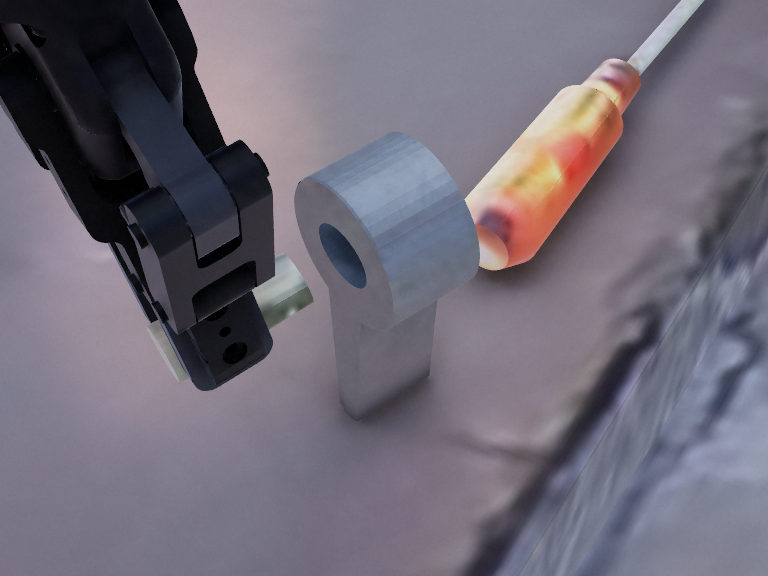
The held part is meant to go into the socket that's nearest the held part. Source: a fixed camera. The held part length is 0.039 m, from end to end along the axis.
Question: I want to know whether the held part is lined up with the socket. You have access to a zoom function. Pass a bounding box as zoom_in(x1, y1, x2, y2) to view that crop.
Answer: zoom_in(130, 80, 440, 390)
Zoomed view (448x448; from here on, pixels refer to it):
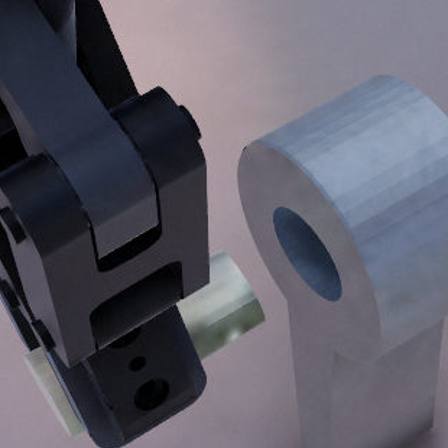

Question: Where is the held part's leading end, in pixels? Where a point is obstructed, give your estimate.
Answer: (242, 286)

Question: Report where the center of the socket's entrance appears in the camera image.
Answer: (307, 254)

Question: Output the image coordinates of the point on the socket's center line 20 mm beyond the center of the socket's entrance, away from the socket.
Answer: (214, 306)

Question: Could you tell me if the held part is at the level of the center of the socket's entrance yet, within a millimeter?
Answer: No

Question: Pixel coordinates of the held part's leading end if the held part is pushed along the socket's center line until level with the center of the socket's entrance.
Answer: (307, 249)

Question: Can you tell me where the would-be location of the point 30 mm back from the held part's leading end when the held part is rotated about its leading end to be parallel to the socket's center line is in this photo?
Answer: (97, 368)

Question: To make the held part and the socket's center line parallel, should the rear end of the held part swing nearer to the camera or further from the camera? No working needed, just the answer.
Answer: Nearer

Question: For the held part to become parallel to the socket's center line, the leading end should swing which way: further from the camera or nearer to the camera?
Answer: Further

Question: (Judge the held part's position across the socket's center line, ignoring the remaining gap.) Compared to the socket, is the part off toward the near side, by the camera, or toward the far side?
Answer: Toward the near side, 2 mm.

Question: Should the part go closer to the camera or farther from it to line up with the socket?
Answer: Farther
